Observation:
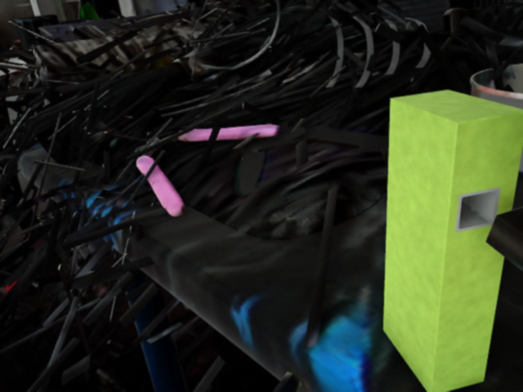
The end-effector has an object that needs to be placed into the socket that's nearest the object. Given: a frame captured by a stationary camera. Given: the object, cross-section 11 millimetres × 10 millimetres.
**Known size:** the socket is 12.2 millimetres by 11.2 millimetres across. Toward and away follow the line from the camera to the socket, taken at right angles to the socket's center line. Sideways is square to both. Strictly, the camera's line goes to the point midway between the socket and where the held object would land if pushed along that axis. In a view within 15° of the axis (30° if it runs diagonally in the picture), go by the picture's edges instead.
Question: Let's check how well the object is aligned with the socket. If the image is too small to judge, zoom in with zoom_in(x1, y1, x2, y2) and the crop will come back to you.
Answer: zoom_in(383, 150, 523, 290)
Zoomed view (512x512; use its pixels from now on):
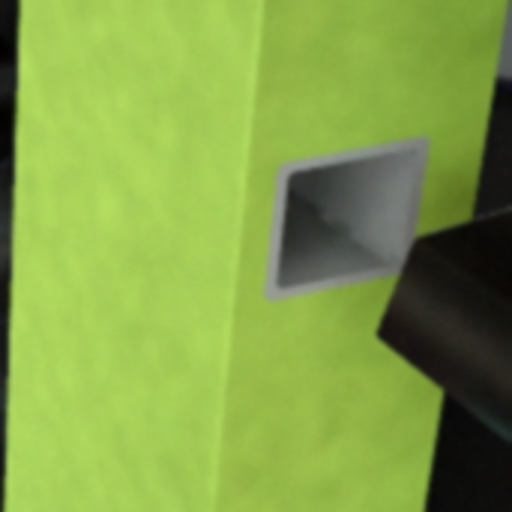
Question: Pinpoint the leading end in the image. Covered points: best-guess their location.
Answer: [443, 270]
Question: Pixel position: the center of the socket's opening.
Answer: [345, 219]
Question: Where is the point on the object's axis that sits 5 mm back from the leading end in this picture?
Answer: [498, 309]
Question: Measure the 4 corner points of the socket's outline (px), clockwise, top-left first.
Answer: [288, 172], [417, 147], [400, 264], [275, 290]
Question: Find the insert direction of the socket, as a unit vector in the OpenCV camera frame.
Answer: [-0.22, -0.38, 0.90]
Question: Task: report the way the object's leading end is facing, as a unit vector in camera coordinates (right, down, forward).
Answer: [-0.38, -0.53, 0.75]
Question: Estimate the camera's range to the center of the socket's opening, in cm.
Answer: 15.0 cm
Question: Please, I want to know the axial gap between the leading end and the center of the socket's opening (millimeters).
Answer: 13.9
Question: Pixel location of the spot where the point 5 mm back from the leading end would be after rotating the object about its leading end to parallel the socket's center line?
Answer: [493, 300]
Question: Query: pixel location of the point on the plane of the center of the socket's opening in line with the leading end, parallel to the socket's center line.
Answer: [324, 197]
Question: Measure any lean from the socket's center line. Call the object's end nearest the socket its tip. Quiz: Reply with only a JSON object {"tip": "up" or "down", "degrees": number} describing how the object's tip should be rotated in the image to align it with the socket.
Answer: {"tip": "down", "degrees": 4}
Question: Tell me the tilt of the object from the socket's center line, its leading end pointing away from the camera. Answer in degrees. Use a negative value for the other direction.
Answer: -15
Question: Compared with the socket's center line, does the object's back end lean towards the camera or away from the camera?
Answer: Away
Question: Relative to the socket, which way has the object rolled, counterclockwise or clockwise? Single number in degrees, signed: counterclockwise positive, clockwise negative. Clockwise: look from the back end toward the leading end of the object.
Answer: -2
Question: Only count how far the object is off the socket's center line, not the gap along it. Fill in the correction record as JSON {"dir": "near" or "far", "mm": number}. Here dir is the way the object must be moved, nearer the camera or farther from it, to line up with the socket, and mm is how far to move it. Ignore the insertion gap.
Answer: {"dir": "far", "mm": 3.5}
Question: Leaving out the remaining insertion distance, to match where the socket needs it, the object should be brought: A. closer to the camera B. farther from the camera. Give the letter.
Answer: B
